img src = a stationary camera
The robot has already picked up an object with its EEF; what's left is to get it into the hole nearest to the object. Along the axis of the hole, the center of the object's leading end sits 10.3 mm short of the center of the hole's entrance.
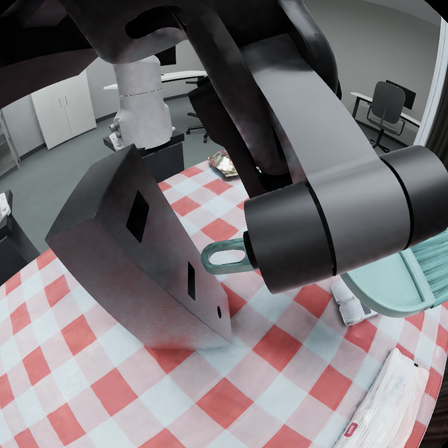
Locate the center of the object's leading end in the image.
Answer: (202, 259)
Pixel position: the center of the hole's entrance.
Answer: (191, 280)
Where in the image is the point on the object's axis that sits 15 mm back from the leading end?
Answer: (226, 256)
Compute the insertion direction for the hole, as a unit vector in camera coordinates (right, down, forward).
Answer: [-0.95, 0.25, 0.16]
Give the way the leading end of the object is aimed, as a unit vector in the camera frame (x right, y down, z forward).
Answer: [-0.98, 0.14, 0.12]
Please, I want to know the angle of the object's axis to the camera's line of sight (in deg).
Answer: 77
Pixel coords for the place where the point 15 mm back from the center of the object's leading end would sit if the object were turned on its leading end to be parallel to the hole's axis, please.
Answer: (225, 254)
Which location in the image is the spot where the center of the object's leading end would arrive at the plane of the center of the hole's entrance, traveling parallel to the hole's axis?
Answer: (186, 263)
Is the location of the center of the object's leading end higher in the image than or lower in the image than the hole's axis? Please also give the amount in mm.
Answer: 11.2 mm higher
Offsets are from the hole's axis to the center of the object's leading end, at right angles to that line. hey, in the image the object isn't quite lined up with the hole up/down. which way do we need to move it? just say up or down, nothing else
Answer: down
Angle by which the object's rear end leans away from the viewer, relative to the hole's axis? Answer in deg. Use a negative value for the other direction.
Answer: 3
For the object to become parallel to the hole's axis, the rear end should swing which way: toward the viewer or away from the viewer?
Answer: Toward
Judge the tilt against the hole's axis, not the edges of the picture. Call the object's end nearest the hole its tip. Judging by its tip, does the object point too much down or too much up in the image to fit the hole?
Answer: up
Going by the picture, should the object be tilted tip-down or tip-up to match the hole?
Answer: tip-down
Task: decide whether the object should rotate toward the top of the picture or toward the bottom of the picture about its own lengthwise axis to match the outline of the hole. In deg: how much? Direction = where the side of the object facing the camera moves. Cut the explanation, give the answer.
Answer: 0°
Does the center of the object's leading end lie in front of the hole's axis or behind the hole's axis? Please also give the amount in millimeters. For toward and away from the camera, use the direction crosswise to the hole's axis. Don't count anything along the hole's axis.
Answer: 2.0 mm in front
